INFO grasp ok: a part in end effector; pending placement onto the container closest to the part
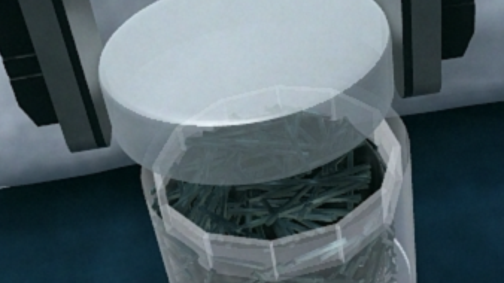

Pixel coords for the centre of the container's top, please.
(274, 156)

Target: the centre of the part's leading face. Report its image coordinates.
(251, 92)

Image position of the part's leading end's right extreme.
(390, 69)

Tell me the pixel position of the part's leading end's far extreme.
(240, 25)

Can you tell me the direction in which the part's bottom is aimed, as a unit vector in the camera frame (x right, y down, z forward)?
[0.14, 0.82, 0.55]

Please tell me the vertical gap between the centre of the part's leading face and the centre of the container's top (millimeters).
10.7 mm

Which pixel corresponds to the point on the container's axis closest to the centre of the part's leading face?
(266, 111)

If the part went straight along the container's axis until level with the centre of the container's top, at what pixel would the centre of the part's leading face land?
(258, 136)

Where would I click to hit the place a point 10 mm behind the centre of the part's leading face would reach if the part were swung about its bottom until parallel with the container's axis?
(243, 48)

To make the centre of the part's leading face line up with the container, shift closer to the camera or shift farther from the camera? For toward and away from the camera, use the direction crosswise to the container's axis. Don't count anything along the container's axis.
closer

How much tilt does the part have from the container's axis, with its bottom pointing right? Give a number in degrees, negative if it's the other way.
0

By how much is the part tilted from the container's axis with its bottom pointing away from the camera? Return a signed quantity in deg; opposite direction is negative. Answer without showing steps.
-1

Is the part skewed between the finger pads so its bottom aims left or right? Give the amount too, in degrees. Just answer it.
0 degrees
